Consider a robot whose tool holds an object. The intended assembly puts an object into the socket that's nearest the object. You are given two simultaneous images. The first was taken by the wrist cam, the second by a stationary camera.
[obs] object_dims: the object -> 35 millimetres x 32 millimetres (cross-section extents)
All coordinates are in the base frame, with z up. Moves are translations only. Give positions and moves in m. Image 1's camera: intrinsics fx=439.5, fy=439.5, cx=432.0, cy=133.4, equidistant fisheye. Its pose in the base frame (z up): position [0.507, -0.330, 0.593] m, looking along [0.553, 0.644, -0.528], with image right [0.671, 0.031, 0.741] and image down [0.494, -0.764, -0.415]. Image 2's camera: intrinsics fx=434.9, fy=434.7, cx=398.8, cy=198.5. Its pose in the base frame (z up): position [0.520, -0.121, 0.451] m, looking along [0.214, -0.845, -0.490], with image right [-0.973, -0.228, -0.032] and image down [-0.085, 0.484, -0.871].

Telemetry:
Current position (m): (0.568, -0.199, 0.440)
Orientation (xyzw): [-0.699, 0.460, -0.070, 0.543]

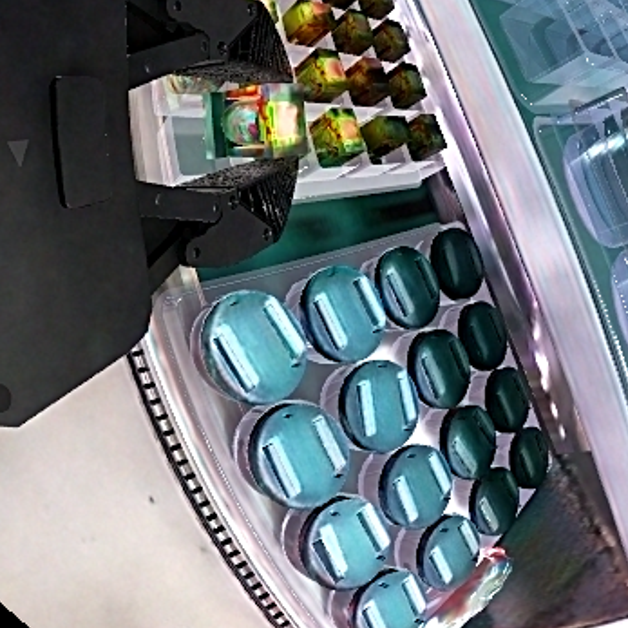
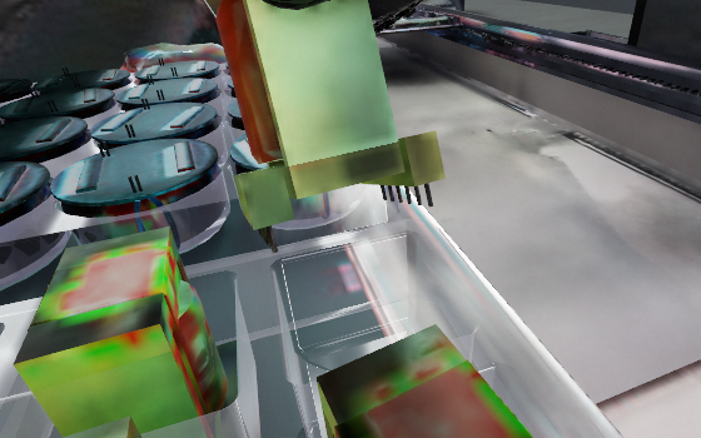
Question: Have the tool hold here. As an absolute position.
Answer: (0.568, -0.199, 0.440)
